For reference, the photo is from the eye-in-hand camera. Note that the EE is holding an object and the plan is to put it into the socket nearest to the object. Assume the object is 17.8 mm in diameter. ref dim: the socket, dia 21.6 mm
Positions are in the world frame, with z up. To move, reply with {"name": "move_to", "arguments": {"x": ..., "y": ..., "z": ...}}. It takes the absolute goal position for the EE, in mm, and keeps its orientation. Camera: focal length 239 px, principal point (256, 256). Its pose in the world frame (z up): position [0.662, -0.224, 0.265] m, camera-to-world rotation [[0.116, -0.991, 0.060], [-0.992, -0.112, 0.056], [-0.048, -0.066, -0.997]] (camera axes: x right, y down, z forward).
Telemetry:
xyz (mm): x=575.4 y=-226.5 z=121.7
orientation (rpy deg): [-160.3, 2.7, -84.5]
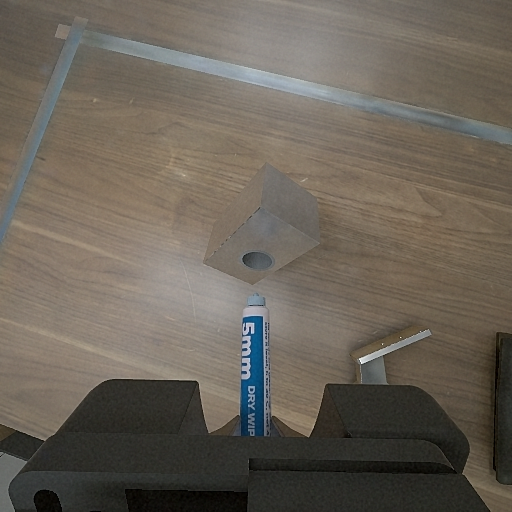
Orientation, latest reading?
[-160.3, 2.7, -84.5]
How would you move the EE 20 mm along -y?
{"name": "move_to", "arguments": {"x": 575.4, "y": -246.5, "z": 121.7}}
